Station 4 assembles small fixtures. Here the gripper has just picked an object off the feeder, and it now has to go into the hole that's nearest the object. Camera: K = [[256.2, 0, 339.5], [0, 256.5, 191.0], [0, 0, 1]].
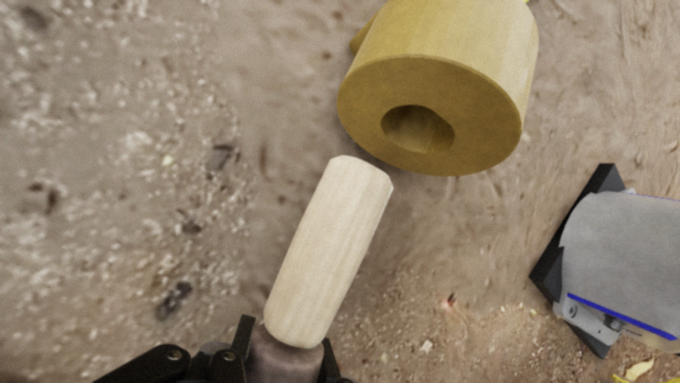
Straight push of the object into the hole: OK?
Not yet. Tilt the object's tail end 14° toward the viewer, pivoting on its leading end. Move the object 20.2 mm to the right and 4.3 mm toward the viewer. Then slide it straight in.
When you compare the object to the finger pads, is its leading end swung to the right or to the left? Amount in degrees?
0°
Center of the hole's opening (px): (416, 131)
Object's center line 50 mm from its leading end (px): (327, 253)
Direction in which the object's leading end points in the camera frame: [0.37, -0.93, 0.07]
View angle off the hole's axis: 54°
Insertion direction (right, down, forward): [0.38, -0.87, 0.31]
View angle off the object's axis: 79°
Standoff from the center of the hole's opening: 28.4 mm
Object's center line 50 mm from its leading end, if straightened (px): (325, 253)
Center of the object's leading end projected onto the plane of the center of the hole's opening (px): (380, 124)
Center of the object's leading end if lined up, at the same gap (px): (400, 176)
